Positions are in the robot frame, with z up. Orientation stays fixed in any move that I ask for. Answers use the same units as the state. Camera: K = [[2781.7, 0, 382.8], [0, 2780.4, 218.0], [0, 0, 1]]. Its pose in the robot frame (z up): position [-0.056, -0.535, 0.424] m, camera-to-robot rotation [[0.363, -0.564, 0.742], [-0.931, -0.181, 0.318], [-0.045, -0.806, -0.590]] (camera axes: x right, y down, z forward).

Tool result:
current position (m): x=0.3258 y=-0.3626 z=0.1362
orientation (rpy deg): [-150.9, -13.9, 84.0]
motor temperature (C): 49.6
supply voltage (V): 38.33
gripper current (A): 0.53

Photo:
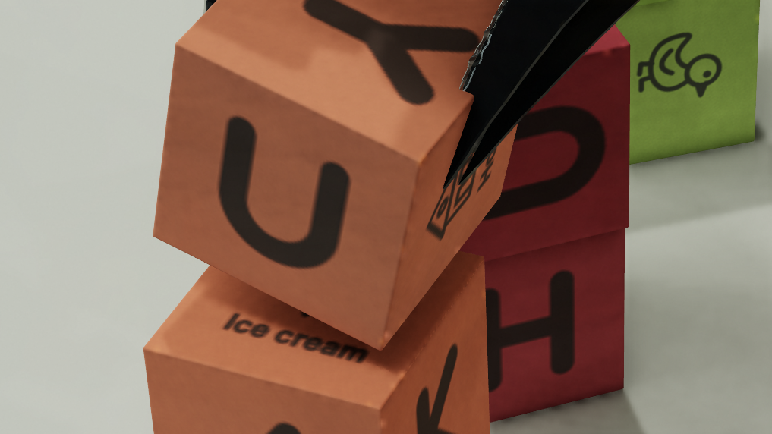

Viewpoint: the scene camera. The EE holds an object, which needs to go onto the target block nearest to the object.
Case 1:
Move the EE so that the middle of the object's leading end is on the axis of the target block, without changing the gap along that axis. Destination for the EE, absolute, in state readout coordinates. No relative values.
x=0.3168 y=-0.3628 z=0.1362

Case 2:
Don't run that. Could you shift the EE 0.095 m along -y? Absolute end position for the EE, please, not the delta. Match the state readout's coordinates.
x=0.3258 y=-0.4576 z=0.1362
